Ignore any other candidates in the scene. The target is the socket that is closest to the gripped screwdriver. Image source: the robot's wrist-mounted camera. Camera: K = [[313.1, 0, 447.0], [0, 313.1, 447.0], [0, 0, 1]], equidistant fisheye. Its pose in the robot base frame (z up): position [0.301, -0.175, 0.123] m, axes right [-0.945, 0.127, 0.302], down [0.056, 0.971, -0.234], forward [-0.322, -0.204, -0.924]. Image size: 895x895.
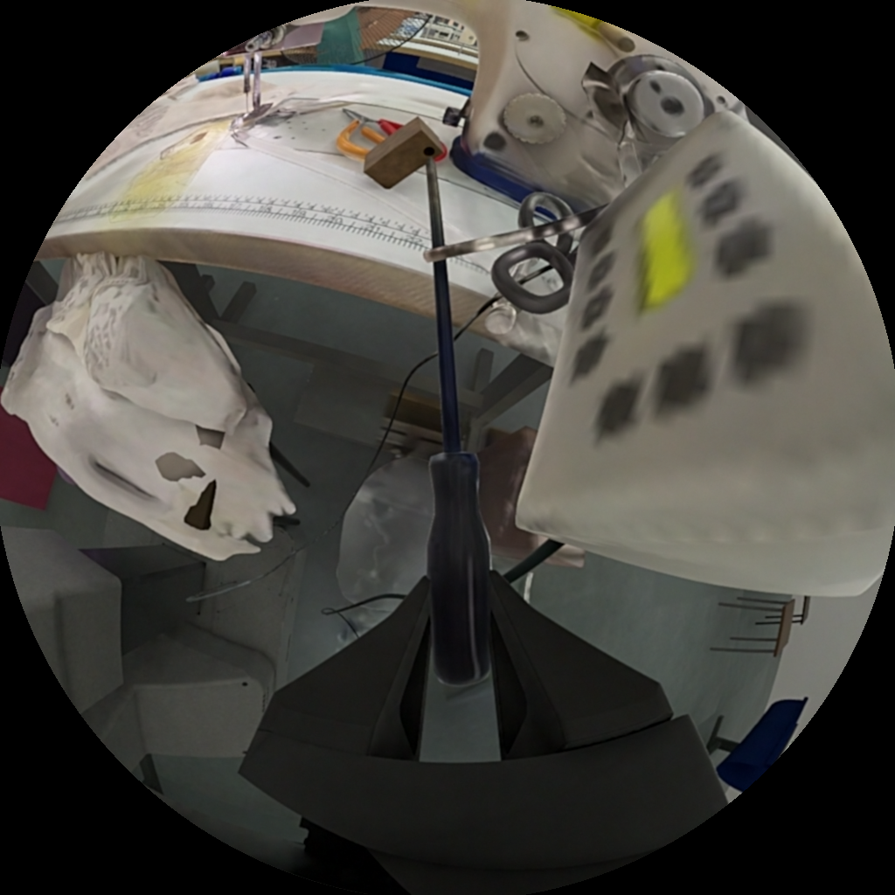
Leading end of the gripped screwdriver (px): (430, 157)
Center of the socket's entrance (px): (429, 151)
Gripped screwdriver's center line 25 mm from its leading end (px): (431, 175)
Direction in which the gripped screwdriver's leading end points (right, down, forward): [-0.06, -0.99, 0.15]
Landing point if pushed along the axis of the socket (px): (429, 155)
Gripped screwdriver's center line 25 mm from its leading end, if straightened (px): (434, 173)
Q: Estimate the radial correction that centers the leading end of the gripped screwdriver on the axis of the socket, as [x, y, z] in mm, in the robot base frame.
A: [1.3, 0.0, 3.3]
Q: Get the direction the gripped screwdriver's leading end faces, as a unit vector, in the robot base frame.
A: [-0.04, -1.00, 0.08]
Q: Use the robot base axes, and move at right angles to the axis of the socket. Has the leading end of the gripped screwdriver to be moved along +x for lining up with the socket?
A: Yes
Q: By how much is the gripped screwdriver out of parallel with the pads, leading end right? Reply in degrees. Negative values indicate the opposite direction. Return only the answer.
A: -3
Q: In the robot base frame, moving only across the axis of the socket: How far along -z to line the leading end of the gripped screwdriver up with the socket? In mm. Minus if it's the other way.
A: -3
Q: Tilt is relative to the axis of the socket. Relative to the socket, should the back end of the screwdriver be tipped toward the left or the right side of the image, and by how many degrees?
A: Toward the right side, 4 degrees
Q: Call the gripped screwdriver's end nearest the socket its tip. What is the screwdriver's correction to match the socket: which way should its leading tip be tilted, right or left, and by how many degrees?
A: Left, 4 degrees
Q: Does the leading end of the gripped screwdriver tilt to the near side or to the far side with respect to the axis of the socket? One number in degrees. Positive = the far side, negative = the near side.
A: -3
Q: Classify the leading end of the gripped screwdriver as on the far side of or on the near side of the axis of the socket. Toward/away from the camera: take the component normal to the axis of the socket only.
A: Far side
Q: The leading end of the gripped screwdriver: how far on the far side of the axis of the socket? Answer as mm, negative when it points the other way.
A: 4
